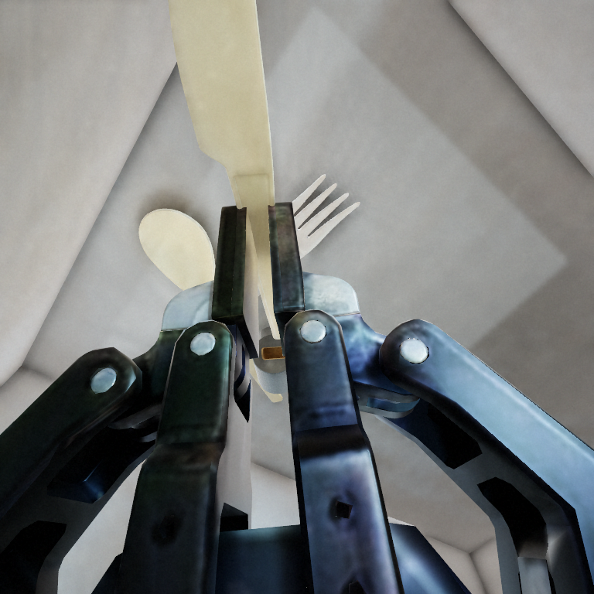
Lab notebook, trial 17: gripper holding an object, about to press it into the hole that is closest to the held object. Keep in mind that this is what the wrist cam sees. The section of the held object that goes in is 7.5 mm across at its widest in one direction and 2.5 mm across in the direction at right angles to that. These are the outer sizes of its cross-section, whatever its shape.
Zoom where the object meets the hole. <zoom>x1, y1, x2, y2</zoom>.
<zoom>230, 290, 330, 390</zoom>
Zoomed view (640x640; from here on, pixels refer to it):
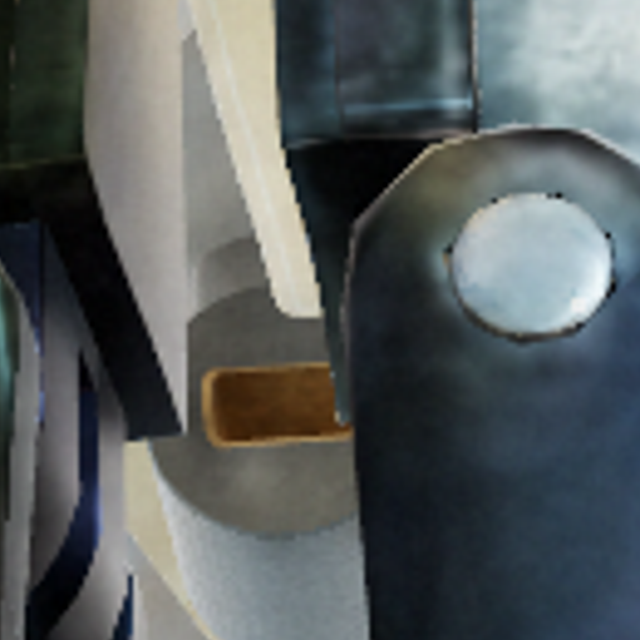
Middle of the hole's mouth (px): [282, 403]
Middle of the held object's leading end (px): [326, 301]
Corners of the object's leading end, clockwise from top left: [276, 290], [374, 282], [376, 313], [277, 321]
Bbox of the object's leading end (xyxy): [276, 282, 376, 321]
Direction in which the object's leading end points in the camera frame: [0.05, 0.57, 0.82]
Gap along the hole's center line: 14 mm
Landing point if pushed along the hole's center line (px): [336, 396]

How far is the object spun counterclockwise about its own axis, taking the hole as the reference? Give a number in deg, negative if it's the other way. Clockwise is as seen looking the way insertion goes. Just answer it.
0

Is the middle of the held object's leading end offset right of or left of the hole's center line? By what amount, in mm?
4 mm right
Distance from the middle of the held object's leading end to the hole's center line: 4 mm
